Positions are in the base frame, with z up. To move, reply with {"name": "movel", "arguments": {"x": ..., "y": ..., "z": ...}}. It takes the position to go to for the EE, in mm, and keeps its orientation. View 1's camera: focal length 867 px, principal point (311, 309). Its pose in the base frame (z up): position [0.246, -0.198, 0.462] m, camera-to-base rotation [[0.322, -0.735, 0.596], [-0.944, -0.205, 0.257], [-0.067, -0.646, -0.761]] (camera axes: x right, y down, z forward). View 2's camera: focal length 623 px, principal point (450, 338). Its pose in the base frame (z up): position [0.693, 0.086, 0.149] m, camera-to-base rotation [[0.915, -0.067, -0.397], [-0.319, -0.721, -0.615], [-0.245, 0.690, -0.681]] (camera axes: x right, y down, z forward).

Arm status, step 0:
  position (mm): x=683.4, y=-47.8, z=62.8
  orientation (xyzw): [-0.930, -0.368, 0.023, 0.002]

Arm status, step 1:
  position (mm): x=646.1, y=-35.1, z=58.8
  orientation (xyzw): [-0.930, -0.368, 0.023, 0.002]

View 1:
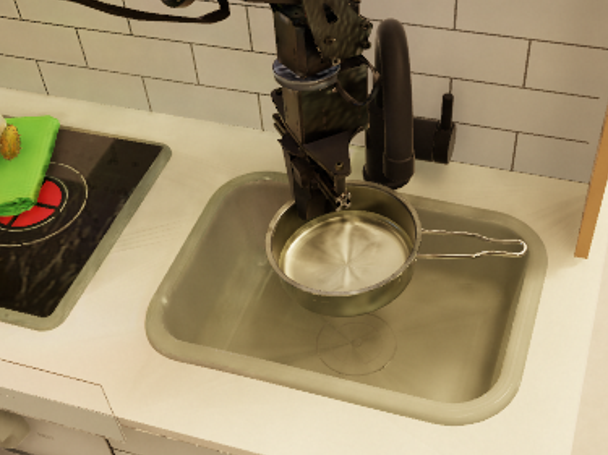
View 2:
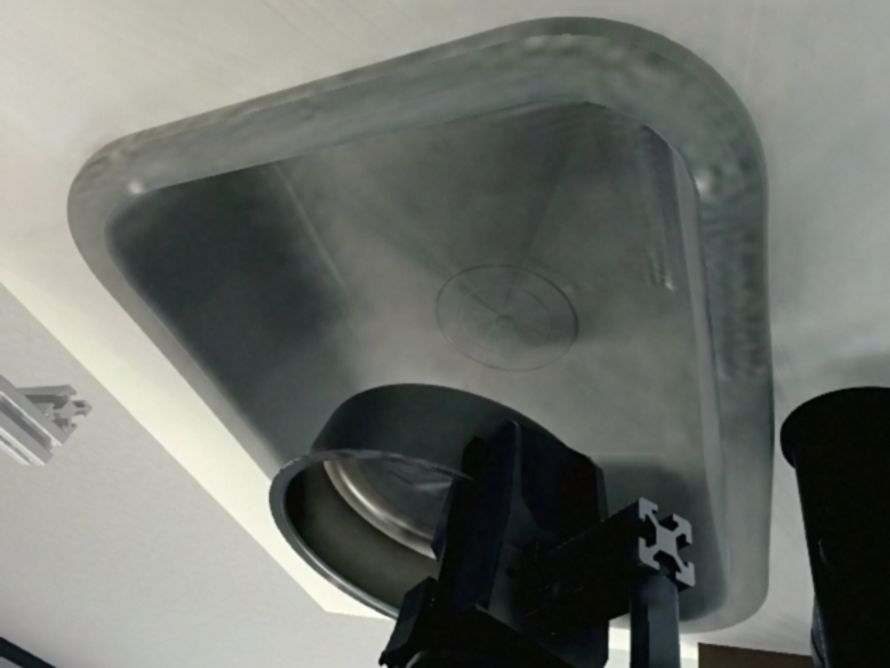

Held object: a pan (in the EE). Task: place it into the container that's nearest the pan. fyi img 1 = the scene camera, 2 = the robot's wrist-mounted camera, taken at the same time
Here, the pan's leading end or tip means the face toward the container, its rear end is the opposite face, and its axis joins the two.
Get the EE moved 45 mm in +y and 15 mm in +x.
{"name": "movel", "arguments": {"x": 661.1, "y": 9.9, "z": 58.8}}
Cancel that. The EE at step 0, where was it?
x=683.4, y=-47.8, z=62.8
